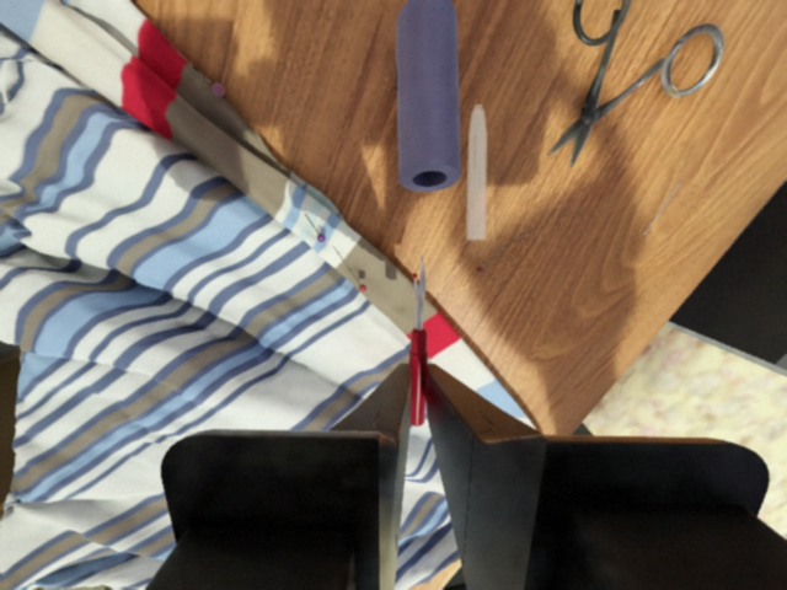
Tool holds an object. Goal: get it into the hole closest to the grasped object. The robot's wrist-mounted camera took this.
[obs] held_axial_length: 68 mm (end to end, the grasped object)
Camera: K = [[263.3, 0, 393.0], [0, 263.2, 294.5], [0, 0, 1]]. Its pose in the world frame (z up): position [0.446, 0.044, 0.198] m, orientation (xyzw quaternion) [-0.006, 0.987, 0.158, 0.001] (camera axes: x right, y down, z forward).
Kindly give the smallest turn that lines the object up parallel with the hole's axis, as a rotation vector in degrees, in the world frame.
[15, 0, 1]

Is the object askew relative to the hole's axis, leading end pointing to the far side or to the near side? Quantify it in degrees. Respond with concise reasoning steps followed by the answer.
If it were straight, the object would be seen about 80° from end-on
It's seen about 95° from end-on
Its rear end leans 95 - 80 = 15° to the far side, so its leading end points to the near side
Answer: near side, 15 deg

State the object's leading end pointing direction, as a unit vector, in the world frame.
[0.01, -1.00, -0.08]

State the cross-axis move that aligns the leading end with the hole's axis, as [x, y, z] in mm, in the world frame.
[-2.8, -0.8, 1.9]

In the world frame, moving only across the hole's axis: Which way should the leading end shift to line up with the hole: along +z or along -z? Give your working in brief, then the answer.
Move right ≈ 3.1 mm, along [-0.99, -0.07, 0.11]
Move to the far side ≈ -1.7 mm, along [-0.13, 0.33, -0.94]
z: 3.1 × 0.11 + -1.7 × -0.94 = 1.9 mm
Answer: +z

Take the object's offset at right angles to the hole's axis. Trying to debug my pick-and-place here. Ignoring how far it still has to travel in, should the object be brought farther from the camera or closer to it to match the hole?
Closer

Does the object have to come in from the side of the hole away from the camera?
Yes

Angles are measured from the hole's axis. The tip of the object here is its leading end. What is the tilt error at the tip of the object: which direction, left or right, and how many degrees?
Right, 3°

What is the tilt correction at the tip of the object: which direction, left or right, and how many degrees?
Left, 3°

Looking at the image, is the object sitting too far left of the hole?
Yes

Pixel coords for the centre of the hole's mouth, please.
(429, 179)

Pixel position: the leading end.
(421, 254)

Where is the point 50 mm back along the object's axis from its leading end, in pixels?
(418, 382)

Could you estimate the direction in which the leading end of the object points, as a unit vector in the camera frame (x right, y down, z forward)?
[0.01, -0.97, -0.23]

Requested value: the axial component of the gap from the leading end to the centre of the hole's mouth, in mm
25.5 mm

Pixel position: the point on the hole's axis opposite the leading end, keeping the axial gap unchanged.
(430, 253)

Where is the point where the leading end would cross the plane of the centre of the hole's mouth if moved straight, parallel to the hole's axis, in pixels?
(420, 182)
